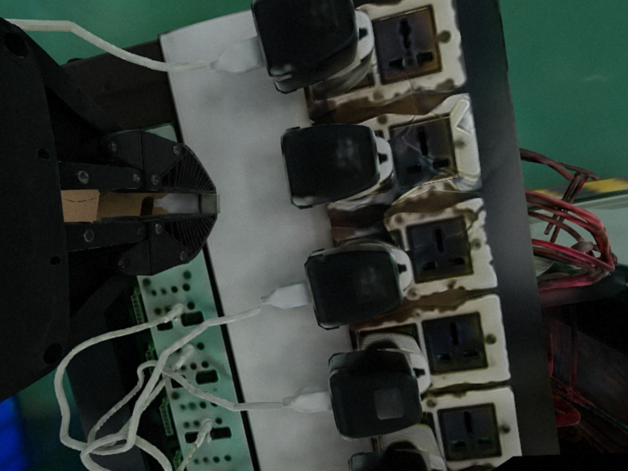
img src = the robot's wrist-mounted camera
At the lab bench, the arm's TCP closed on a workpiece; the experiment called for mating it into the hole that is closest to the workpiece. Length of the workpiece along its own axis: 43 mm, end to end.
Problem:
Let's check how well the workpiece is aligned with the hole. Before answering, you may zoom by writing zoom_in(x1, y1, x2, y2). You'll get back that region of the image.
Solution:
zoom_in(110, 170, 220, 280)
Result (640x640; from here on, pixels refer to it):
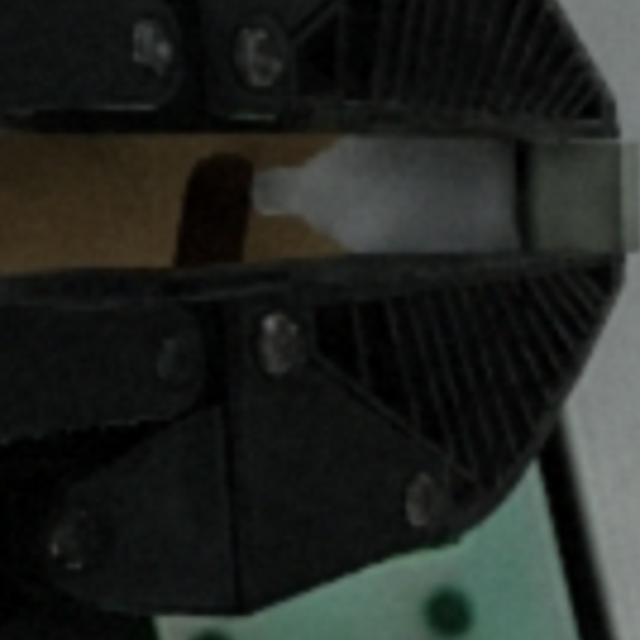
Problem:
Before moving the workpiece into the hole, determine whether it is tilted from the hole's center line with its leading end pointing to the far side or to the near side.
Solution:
Far side
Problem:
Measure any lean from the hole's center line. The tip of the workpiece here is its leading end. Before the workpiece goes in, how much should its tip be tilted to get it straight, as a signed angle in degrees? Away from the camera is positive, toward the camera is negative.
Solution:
-7°
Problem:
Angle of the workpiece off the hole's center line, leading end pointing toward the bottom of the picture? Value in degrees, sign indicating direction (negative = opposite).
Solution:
12
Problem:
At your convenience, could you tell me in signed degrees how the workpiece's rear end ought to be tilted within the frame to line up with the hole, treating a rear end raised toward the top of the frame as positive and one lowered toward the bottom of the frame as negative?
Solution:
-12°
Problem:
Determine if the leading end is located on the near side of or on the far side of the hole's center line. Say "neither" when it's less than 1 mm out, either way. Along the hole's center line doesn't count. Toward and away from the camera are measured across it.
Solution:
Far side
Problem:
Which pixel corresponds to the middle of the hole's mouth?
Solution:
(210, 246)
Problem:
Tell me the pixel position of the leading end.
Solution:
(265, 191)
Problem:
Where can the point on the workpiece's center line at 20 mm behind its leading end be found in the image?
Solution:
(432, 194)
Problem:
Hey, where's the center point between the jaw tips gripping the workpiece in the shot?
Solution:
(514, 194)
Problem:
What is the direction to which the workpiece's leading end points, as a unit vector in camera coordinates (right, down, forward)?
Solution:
[-0.99, -0.03, 0.12]
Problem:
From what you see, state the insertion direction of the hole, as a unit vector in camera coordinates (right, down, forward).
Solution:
[-0.97, -0.24, 0.01]
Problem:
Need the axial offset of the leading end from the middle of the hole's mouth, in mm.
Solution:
2.4
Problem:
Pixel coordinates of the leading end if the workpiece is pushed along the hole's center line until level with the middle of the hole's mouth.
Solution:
(244, 186)
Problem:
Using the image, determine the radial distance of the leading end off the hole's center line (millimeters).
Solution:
8.0
